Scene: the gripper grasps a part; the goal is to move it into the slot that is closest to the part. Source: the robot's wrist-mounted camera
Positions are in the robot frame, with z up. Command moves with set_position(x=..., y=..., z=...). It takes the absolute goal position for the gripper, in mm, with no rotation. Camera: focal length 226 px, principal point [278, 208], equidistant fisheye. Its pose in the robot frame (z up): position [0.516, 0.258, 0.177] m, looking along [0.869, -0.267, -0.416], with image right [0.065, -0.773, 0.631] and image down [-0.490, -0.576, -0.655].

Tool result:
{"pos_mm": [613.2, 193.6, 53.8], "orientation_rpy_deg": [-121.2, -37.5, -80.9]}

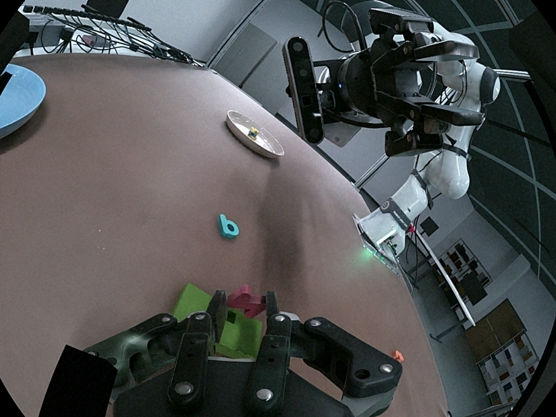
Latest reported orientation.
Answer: [-121.2, -37.5, -80.9]
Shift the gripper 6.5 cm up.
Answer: set_position(x=613.2, y=193.6, z=118.8)
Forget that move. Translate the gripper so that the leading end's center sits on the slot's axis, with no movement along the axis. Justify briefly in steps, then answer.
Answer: Now at [613.2, 193.6, 53.8]
Move by [6.7, 2.1, 0.0]
x: 613.2 + 6.7 = 619.9
y: 193.6 + 2.1 = 195.7
z: 53.8 + 0.0 = 53.8
Final answer: set_position(x=619.9, y=195.7, z=53.8)
